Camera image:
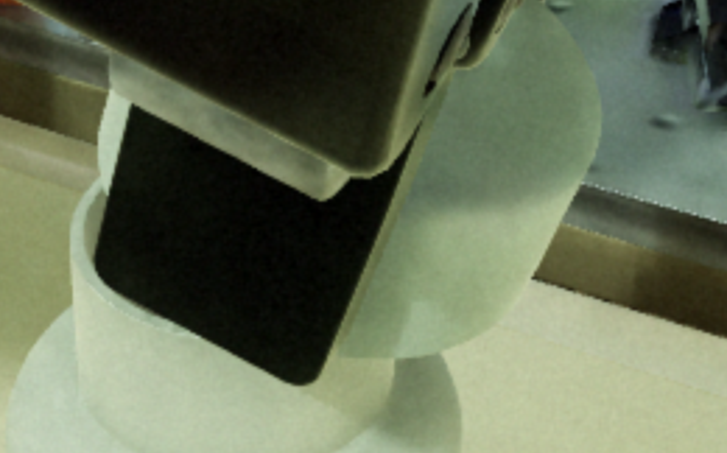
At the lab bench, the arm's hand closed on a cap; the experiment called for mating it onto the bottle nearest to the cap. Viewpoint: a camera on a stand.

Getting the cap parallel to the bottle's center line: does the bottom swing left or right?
Right
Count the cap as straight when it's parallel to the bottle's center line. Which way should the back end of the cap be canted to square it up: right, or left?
It should be canted left.
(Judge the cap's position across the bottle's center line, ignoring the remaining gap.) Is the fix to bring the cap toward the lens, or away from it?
Away from the lens, 3.1 mm.
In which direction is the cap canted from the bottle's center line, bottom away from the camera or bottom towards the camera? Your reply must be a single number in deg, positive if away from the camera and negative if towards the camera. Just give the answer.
6
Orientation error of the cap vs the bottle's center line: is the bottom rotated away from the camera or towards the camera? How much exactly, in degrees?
Away, 6°
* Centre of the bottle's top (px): [237, 225]
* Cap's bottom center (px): [321, 183]
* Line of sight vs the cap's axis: 49°
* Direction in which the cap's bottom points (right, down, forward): [-0.29, 0.74, 0.61]
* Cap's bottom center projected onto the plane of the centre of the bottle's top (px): [318, 247]
